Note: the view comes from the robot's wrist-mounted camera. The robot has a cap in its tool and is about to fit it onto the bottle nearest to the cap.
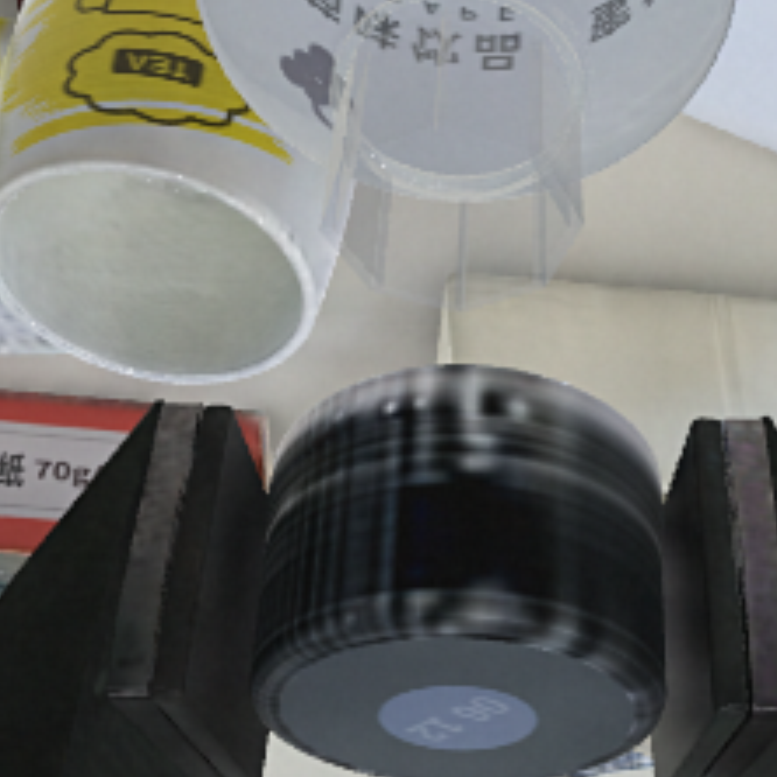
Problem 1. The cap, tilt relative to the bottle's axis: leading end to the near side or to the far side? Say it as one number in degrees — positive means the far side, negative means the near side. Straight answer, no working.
4.7
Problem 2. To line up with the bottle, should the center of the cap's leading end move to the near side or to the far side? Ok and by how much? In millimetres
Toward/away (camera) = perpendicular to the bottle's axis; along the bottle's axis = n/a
far side, 3.1 mm
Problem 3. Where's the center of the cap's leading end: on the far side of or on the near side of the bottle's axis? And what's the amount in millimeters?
near side, 3.1 mm
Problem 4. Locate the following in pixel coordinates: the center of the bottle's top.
[450, 228]
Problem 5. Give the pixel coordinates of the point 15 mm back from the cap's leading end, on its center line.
[459, 653]
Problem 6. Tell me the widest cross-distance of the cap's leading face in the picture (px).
386 px
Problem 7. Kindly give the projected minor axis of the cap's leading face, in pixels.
224 px
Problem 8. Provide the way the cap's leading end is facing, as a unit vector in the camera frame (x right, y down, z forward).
[0.02, -0.81, 0.59]
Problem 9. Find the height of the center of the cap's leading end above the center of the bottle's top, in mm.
32.0 mm
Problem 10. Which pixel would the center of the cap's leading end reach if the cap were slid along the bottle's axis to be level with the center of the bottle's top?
[476, 207]
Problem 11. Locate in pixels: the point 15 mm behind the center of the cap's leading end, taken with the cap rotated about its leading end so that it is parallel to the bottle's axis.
[459, 660]
